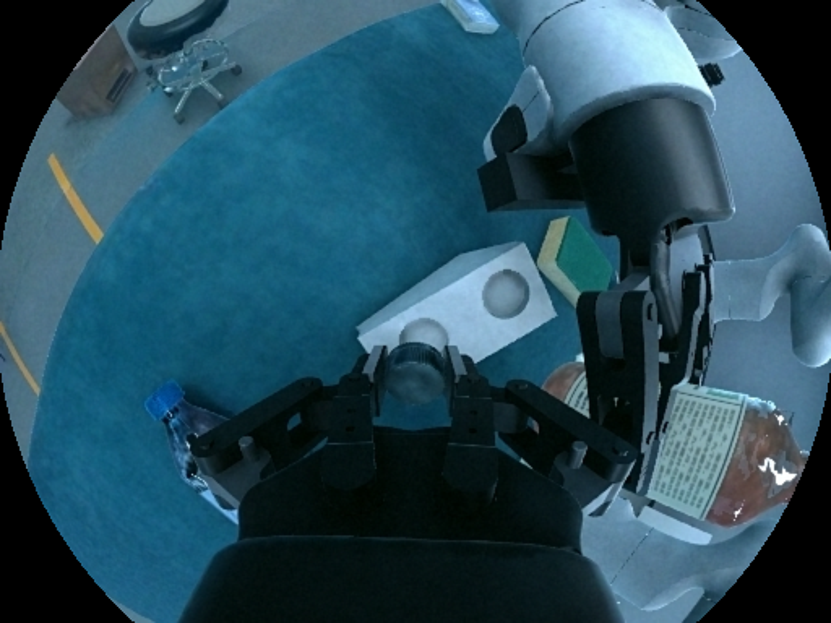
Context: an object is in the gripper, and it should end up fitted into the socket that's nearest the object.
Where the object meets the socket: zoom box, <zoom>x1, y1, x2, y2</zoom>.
<zoom>320, 240, 490, 410</zoom>
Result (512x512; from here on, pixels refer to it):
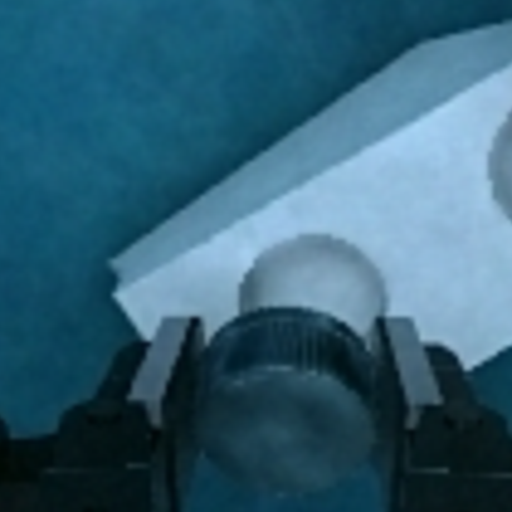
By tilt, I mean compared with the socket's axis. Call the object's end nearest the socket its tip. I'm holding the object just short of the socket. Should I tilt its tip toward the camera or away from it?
Away from the camera.
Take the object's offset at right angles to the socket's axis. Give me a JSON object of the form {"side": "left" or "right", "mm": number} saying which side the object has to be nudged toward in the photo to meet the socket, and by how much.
{"side": "right", "mm": 5.6}
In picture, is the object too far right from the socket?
No
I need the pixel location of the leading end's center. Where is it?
[287, 375]
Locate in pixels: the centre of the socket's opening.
[313, 306]
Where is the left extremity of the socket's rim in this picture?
[238, 308]
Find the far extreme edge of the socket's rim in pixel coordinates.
[315, 373]
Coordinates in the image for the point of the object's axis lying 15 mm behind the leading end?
[285, 434]
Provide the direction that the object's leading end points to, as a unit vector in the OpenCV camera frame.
[0.02, -0.49, 0.87]
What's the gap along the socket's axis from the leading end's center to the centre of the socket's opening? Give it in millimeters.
Unclear at this size: probably 21 to 41 mm. A closer look would help.
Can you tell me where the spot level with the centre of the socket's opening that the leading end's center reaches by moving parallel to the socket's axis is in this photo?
[287, 307]
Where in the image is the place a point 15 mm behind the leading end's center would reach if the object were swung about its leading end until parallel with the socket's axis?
[286, 415]
